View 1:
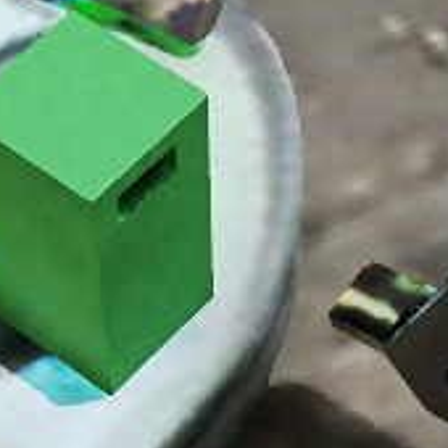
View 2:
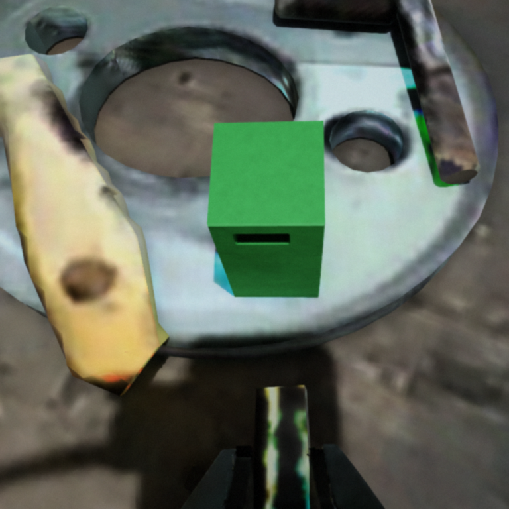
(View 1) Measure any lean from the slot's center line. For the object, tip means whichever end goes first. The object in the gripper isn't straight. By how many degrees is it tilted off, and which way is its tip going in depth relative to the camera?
7°, tip away from the camera

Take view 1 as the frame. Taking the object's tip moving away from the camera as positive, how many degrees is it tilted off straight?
7°

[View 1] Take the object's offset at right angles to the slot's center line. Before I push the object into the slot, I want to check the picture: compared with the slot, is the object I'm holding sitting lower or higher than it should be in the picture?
higher

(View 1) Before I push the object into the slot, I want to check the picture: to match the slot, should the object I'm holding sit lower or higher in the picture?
lower

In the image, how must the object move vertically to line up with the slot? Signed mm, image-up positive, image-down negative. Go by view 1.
-2.5 mm

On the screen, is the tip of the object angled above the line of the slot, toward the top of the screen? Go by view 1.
No

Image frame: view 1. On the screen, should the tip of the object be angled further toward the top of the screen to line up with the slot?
Yes

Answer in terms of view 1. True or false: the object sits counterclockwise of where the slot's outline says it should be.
True.

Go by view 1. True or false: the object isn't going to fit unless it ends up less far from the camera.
True
